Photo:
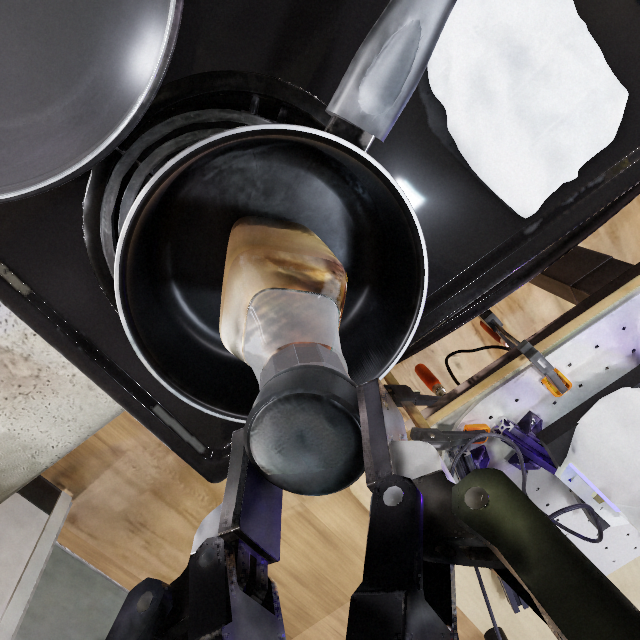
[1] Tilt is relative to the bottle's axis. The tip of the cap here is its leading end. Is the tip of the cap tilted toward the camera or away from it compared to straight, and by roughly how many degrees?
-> Away from the camera, 8°

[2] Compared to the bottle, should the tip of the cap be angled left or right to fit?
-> Left.
